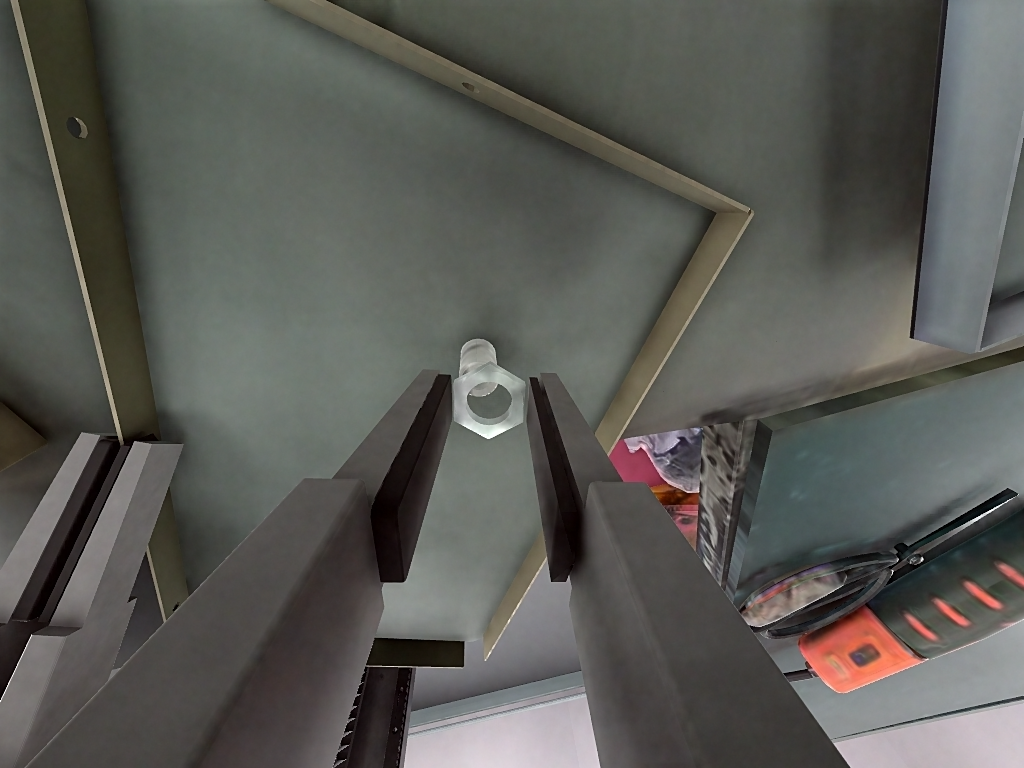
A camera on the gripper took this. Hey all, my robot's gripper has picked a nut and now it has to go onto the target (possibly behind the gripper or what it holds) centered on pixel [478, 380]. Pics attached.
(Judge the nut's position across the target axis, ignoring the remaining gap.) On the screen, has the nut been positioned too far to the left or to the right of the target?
It has been positioned too far to the right.
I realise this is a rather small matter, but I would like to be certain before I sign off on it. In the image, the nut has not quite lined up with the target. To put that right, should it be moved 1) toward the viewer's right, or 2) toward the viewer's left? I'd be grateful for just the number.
2
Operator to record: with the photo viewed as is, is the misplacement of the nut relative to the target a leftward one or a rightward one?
Rightward
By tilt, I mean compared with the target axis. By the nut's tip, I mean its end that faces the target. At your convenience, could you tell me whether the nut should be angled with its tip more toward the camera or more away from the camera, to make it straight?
Toward
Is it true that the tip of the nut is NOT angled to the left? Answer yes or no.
yes
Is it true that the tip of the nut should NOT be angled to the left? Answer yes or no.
no
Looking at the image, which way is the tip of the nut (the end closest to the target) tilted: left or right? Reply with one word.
right
